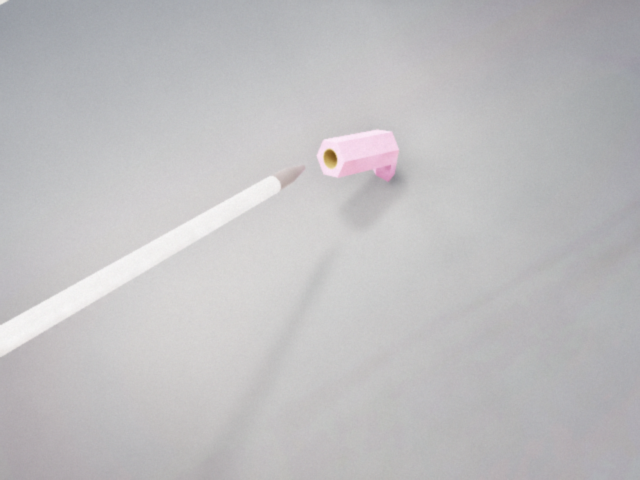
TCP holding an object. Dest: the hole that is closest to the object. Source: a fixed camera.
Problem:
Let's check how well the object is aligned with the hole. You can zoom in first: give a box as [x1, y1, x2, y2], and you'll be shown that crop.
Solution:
[230, 80, 410, 260]
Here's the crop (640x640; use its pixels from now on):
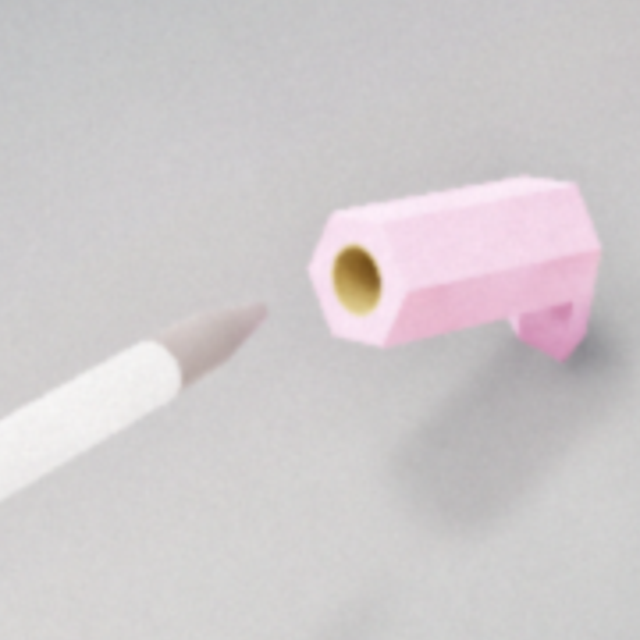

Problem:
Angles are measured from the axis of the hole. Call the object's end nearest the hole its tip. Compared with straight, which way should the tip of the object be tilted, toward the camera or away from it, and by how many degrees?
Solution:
Toward the camera, 9°

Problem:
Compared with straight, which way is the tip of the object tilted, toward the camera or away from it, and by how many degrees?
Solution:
Away from the camera, 9°

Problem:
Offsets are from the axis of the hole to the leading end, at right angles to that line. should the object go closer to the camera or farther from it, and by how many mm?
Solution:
farther from the camera, 2 mm

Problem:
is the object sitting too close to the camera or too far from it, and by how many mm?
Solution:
too close to the camera, 2 mm

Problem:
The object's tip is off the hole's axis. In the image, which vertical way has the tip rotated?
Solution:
Up

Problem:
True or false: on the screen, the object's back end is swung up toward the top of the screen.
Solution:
False
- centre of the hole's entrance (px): (356, 280)
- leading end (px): (263, 308)
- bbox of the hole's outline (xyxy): [333, 246, 380, 313]
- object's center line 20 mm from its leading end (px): (97, 404)
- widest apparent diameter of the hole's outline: 68 px
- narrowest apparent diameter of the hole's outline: 46 px
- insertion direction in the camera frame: [0.73, -0.24, 0.64]
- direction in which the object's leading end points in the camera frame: [0.56, -0.42, 0.72]
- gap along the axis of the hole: 12 mm
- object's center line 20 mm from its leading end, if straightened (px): (51, 355)
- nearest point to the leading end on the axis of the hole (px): (248, 303)
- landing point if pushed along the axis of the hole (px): (372, 285)
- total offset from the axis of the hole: 2 mm
